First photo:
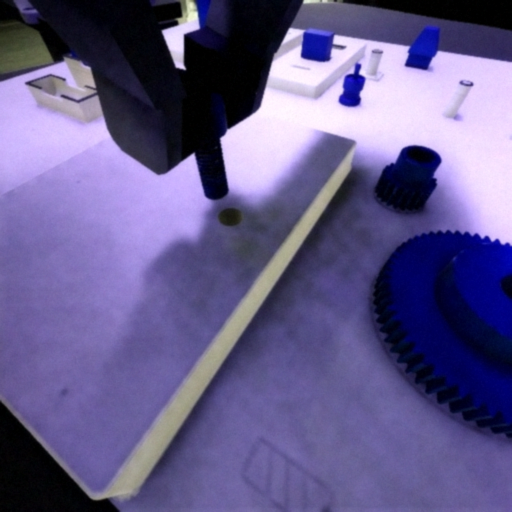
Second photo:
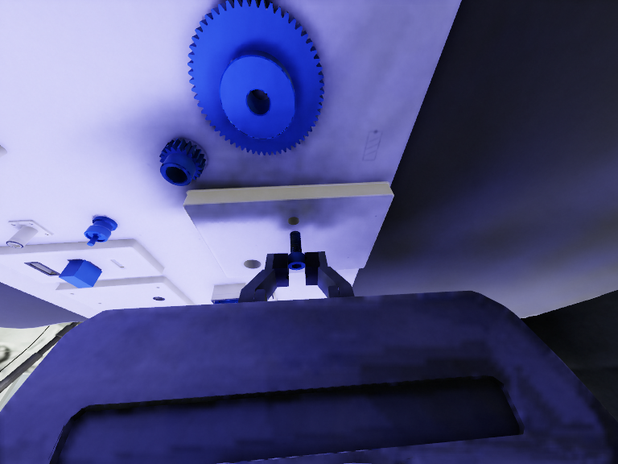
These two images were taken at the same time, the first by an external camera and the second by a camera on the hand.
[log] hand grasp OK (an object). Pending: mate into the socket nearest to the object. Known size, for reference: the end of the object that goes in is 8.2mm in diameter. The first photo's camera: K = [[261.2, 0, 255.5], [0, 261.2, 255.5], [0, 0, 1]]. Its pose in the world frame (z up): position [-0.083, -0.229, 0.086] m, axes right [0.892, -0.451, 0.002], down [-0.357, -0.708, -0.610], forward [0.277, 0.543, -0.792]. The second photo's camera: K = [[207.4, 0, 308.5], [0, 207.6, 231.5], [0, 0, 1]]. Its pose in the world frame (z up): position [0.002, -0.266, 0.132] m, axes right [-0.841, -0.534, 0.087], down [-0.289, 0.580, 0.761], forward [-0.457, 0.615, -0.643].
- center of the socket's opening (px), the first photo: [230, 216]
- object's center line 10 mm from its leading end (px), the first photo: [211, 165]
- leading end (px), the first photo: [216, 193]
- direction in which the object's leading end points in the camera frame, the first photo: [0.06, 0.65, 0.76]
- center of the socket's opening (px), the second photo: [293, 221]
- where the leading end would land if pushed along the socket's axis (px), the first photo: [219, 213]
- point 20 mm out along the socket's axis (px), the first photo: [225, 167]
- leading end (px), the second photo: [295, 233]
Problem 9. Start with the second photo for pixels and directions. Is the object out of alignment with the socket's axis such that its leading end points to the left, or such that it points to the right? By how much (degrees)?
right, 1 degree
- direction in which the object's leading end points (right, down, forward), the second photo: [-0.07, -0.81, 0.58]
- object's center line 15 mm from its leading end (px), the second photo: [295, 250]
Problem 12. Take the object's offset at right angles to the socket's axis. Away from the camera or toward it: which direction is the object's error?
Away from the camera.
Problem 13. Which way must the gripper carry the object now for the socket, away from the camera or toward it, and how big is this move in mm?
Toward the camera, 4.4 mm.
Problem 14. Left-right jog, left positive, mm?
0.7 mm
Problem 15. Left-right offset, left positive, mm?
-0.7 mm
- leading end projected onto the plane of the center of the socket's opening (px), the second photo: [294, 224]
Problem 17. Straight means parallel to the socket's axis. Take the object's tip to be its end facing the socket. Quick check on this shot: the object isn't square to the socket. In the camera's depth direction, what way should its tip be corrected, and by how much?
Away from the camera, 4°
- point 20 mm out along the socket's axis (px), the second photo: [294, 241]
